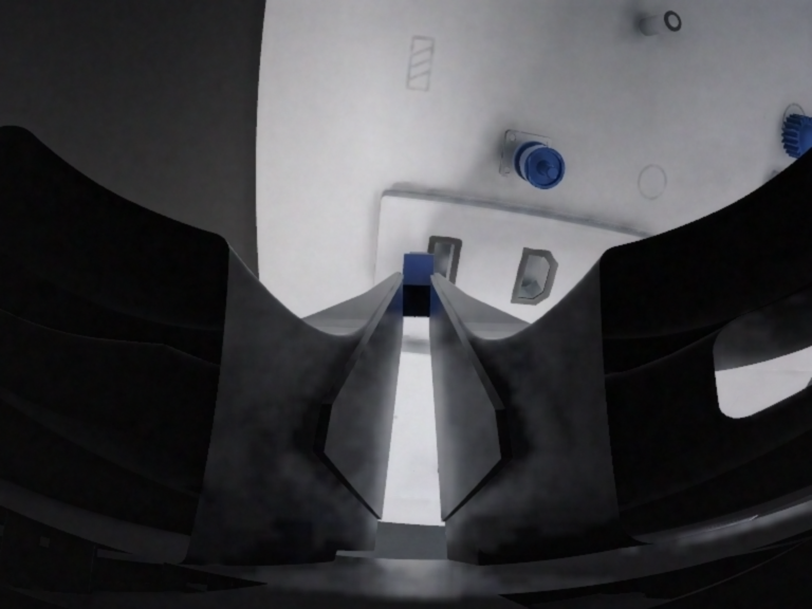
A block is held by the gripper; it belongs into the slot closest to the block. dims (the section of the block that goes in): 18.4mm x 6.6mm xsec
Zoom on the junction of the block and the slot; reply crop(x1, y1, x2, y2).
crop(350, 200, 490, 340)
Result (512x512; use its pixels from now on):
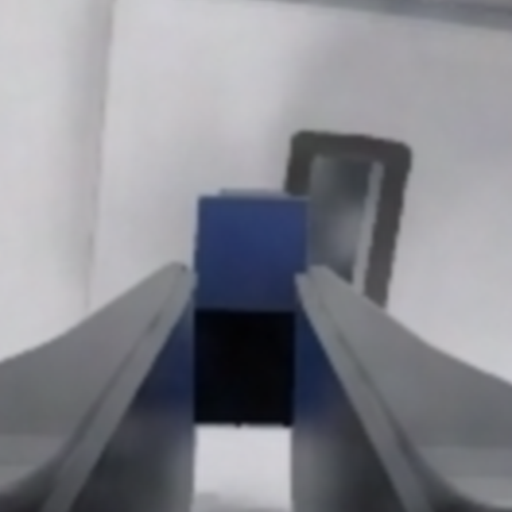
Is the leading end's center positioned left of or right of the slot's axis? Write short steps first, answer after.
Leading end at (251, 283), slot at (335, 246)
Gap along the axis ≈ 10.3 mm
Pushed straight in, it lands at (251, 241)
Its miss has a component of 83.4 px left
Scale that way ≈ 9.78 px/mm
Offset = 83.4 / 9.78 = 8.5 mm
Final answer: left
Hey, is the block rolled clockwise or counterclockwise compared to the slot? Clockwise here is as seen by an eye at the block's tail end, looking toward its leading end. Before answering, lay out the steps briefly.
Across its leading end, its midline runs from (217, 282) to (285, 284)
Matched to the slot, that would run from (217, 278) to (285, 287)
So it's rolled about 6° counterclockwise
Final answer: counterclockwise
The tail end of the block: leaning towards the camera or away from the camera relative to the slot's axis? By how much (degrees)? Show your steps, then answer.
If it were straight, the block would be seen about 25° from end-on
It's seen about 15° from end-on
Its tail end leans 25 - 15 = 10° towards the camera, so its leading end points away from the camera
Final answer: 10 degrees towards
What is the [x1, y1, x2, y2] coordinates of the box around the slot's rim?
[286, 154, 386, 334]
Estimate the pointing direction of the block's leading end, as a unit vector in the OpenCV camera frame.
[0.04, -0.32, 0.95]
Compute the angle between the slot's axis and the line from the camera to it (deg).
23
